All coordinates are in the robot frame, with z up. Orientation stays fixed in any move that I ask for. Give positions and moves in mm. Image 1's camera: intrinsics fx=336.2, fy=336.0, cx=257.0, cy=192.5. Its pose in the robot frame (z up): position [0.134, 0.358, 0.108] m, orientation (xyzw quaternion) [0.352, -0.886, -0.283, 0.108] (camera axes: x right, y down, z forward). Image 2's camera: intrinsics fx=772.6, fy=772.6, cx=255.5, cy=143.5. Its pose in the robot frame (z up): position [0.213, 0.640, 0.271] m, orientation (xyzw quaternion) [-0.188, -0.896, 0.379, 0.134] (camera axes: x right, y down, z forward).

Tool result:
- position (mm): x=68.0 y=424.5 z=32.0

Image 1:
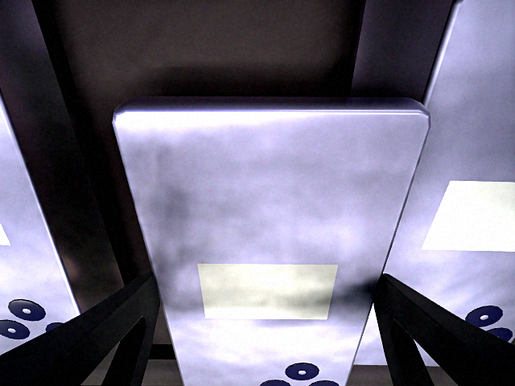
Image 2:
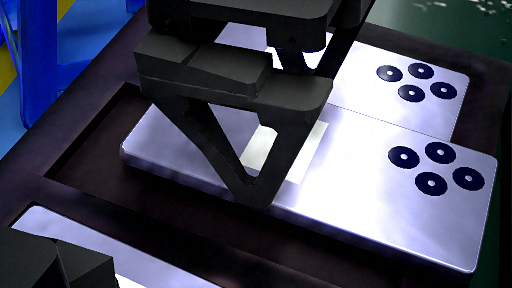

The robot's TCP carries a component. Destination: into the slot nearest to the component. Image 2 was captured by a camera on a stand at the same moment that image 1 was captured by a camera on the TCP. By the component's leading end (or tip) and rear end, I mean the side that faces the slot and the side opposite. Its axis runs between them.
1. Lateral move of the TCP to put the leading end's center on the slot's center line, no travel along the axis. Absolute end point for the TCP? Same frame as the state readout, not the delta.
x=98.8 y=417.4 z=32.0
